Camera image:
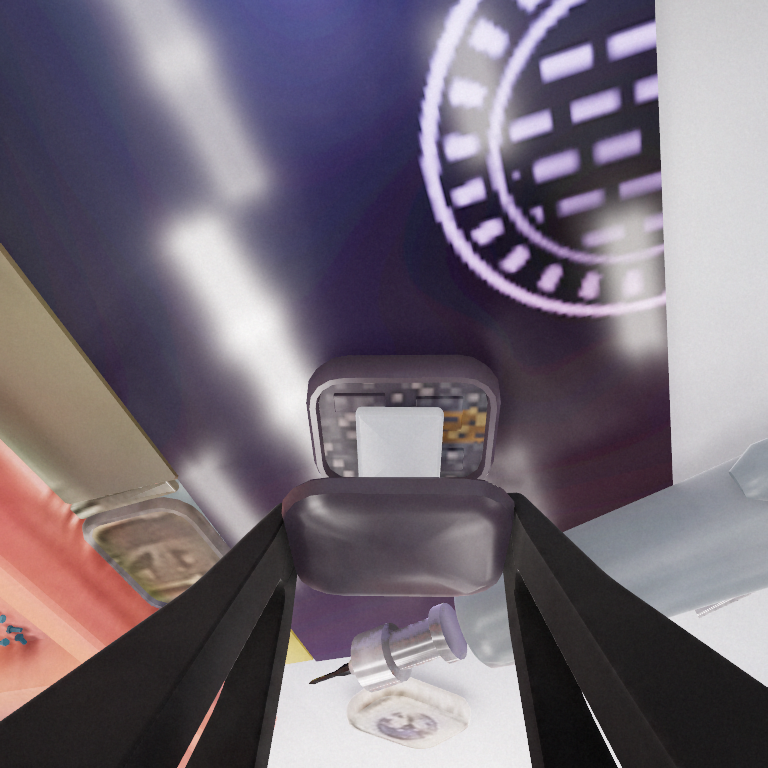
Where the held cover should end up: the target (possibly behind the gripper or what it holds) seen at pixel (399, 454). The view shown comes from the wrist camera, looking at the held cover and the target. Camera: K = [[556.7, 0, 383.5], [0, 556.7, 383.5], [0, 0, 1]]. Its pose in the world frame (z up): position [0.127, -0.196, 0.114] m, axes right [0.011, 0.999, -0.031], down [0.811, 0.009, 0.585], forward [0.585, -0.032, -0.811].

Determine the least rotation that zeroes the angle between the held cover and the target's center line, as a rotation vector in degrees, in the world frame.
[0, -5, 0]

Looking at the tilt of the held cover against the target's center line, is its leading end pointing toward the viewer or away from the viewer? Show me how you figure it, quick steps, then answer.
Leading end at [398, 535]
10 mm back along its center line: [397, 582]
If it were straight, that would be at [397, 580]
The difference has a component of 2.8 px away from the viewer
At about 3.35 px/mm, that's 2.8 / 3.35 = 0.8 mm
Its rear end leans asin(0.8 / 10) = 5° that way, so its leading end points toward the viewer
Final answer: Toward

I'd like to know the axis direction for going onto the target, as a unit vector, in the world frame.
[0.00, 0.00, -1.00]

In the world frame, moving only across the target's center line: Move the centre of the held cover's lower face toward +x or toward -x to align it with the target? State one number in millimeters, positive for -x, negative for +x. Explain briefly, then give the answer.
Move to the right ≈ 0.0 mm, along [0.00, 1.00, 0.00]
Move away from the viewer ≈ 3.3 mm, along [1.00, 0.00, 0.00]
x: 0.0 × 0.0 + 3.3 × 1.0 = 3.3 mm
Final answer: -3.3

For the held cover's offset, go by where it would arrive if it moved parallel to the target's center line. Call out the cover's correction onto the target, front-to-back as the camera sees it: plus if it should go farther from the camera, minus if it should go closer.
+3.3 mm

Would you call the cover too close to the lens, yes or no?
Yes

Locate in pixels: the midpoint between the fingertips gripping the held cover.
[398, 521]

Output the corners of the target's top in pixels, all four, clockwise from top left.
[354, 413], [445, 414], [439, 490], [358, 489]

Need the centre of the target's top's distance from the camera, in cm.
13.3 cm

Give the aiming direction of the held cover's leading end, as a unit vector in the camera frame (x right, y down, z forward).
[0.02, -0.65, 0.76]

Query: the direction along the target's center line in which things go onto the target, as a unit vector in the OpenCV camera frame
[0.03, -0.58, 0.81]

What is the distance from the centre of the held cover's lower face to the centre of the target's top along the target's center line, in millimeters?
26.5

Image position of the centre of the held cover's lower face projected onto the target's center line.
[398, 546]
